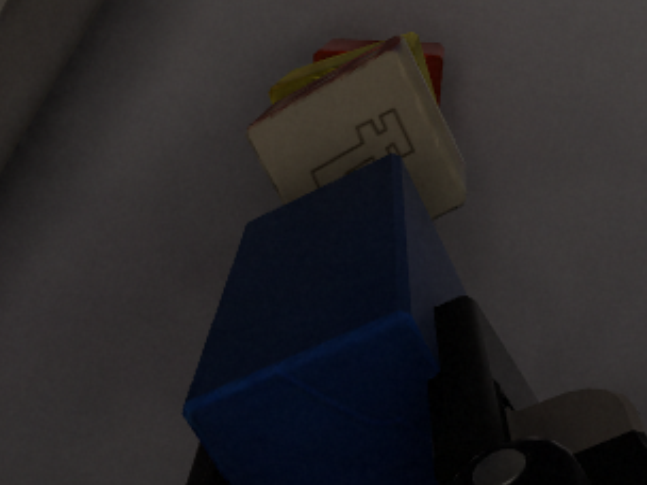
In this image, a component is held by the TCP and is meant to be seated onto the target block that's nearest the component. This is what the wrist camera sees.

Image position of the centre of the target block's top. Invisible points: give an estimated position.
(355, 167)
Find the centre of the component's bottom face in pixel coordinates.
(356, 260)
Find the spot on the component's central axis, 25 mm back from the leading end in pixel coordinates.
(352, 327)
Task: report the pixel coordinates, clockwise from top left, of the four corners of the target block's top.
(239, 129), (392, 46), (471, 204), (320, 276)
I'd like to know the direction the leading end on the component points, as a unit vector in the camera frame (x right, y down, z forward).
[0.08, -0.46, 0.89]
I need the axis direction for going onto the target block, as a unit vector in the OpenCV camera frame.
[0.15, -0.37, 0.92]
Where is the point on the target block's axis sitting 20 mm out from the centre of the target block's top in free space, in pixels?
(342, 196)
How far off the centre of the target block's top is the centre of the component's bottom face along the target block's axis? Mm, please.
Can't tell exactly from nearly end-on: probably 0 to 11 mm. A side view would settle it.
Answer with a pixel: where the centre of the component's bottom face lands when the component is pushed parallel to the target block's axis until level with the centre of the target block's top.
(359, 247)
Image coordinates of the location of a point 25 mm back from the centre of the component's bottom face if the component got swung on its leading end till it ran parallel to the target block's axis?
(340, 313)
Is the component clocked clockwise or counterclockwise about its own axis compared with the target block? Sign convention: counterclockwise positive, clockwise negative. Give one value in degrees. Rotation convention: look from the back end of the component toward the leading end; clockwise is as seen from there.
-1
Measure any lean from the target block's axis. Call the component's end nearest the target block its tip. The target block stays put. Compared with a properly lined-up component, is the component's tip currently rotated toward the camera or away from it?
The tip is rotated 4° toward the camera.
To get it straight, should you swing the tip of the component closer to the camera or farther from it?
farther
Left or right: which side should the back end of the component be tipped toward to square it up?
Left
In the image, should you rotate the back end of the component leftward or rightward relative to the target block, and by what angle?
Leftward, 6°
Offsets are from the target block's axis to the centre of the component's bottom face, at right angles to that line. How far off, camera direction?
13.4 mm too far from the camera.
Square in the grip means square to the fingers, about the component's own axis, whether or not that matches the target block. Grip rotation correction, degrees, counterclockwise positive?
+3°
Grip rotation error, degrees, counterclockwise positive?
-3°
